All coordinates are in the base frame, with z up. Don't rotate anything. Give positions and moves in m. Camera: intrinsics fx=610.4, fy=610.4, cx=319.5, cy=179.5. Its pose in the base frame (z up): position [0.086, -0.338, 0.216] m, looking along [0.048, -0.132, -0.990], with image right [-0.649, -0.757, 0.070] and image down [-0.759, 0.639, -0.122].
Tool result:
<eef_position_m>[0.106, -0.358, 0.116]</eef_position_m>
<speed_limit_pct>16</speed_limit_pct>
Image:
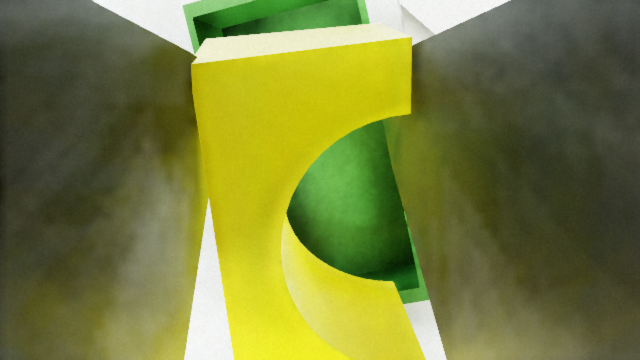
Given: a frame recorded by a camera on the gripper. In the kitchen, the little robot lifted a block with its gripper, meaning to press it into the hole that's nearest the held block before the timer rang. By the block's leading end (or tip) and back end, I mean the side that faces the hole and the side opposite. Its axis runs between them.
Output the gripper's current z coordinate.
0.116 m
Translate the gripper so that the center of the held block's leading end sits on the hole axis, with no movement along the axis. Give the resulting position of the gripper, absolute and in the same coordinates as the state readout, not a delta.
[0.113, -0.361, 0.117]
